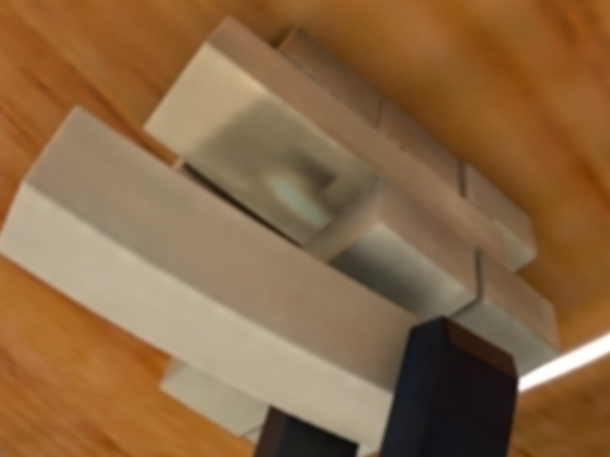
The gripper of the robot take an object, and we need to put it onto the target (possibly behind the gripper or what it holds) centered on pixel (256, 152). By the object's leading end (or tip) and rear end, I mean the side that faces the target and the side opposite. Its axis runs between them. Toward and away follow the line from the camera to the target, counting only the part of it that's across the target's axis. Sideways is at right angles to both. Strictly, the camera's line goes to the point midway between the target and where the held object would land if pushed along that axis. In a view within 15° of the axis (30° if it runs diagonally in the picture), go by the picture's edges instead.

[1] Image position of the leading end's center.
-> [263, 276]
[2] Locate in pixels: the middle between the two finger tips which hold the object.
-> [388, 371]
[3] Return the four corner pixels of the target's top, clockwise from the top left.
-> [204, 38], [381, 175], [301, 248], [139, 129]
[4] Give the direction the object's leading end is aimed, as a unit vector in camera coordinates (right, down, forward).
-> [0.22, -0.65, 0.73]
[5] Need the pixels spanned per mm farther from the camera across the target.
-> 4.4
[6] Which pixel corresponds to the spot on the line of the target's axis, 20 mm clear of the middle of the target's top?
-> [224, 217]
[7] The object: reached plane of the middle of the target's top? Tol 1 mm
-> no
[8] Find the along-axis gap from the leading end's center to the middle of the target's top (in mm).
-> 25 mm
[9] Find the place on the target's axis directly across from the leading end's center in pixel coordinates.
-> [215, 236]
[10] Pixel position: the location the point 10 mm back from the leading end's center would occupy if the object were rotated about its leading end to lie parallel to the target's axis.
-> [247, 321]
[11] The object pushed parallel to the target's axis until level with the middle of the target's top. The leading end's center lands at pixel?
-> [294, 187]
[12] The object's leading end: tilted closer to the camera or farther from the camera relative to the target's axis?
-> closer
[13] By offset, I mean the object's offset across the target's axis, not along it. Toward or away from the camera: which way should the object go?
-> Toward the camera
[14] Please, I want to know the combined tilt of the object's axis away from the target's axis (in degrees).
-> 15.1°
